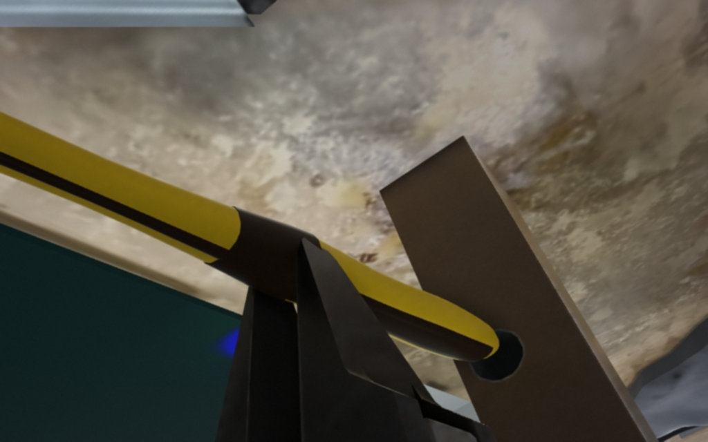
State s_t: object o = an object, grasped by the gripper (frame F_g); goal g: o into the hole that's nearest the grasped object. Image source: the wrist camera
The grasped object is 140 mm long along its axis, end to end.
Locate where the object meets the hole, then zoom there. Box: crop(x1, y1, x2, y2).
crop(400, 272, 570, 442)
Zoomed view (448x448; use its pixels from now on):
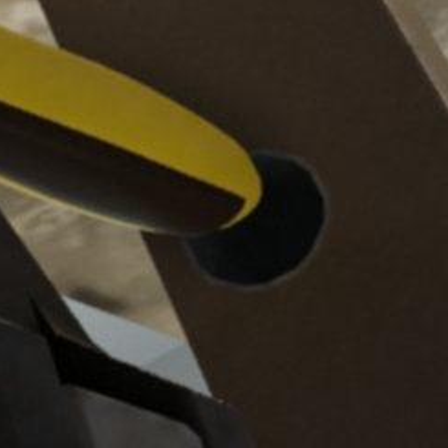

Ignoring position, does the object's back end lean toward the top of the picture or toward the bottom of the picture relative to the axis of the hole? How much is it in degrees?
1° down

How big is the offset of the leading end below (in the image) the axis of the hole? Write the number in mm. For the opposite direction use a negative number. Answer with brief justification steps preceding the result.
Leading end at (236,201), hole at (254,219)
Gap along the axis ≈ 5.4 mm
Pushed straight in, it lands at (257,216)
Its miss has a component of 2.4 px toward the top of the picture
Scale that way ≈ 11.03 px/mm
Offset = 2.4 / 11.03 = 0.2 mm
So: -0.2

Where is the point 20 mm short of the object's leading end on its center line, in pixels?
(116,151)

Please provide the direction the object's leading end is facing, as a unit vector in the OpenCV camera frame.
[0.62, 0.34, 0.70]

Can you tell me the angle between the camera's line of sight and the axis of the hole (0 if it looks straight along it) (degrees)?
23

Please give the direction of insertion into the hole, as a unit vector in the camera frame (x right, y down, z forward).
[0.52, 0.40, 0.76]

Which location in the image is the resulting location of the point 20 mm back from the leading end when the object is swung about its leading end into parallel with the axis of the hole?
(145,139)
